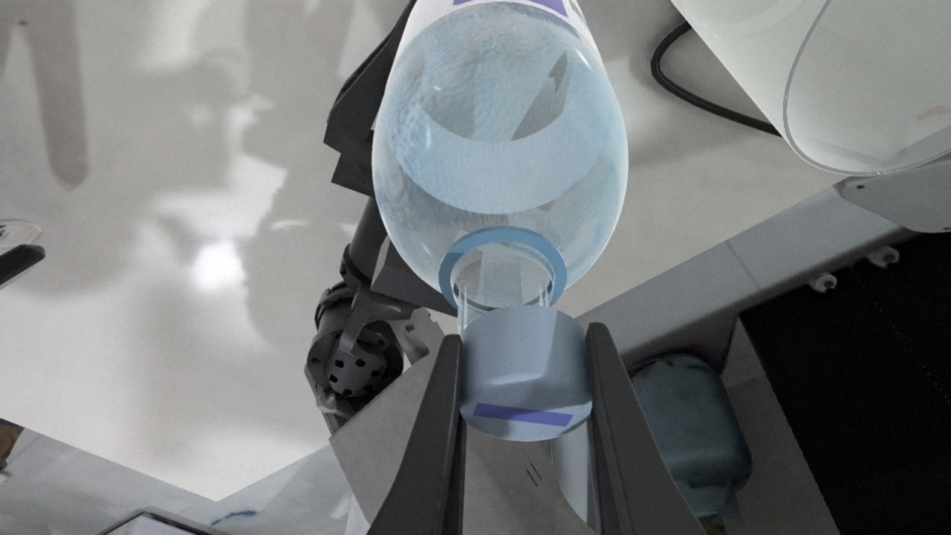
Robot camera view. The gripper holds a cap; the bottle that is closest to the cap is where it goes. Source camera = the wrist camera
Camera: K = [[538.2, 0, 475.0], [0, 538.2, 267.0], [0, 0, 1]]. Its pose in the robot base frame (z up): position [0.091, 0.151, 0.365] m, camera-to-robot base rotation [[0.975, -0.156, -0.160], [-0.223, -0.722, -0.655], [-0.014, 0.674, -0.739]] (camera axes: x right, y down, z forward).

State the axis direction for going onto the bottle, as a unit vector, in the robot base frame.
[0.00, 0.00, -1.00]
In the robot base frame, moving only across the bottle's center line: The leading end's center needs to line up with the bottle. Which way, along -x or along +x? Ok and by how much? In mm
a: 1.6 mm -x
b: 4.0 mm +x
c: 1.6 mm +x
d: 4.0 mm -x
d
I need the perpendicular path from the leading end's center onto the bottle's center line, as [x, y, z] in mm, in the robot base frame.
[-4.0, 1.3, 0.0]
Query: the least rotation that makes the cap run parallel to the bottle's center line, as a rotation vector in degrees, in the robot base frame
[-4, 2, 0]
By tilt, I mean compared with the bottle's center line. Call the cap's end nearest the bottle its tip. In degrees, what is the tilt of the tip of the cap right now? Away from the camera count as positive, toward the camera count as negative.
-4.7°
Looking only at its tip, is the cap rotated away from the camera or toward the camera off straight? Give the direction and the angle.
Toward the camera, 4.7°
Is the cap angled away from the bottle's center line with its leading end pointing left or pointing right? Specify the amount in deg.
1.3 degrees right
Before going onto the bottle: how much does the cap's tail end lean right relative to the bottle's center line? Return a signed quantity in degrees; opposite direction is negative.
-1.3
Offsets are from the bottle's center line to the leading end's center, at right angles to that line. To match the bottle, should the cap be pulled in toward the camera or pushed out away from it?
Pulled in
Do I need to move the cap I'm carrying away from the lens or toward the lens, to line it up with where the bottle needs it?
I need to move it toward the lens.
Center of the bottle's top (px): (504, 336)
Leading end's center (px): (523, 344)
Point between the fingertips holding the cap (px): (523, 337)
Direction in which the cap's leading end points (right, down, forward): [0.03, -0.73, 0.68]
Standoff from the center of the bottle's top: 2.0 mm
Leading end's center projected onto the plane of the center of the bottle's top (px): (522, 337)
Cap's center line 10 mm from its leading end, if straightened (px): (525, 380)
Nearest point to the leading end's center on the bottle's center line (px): (504, 343)
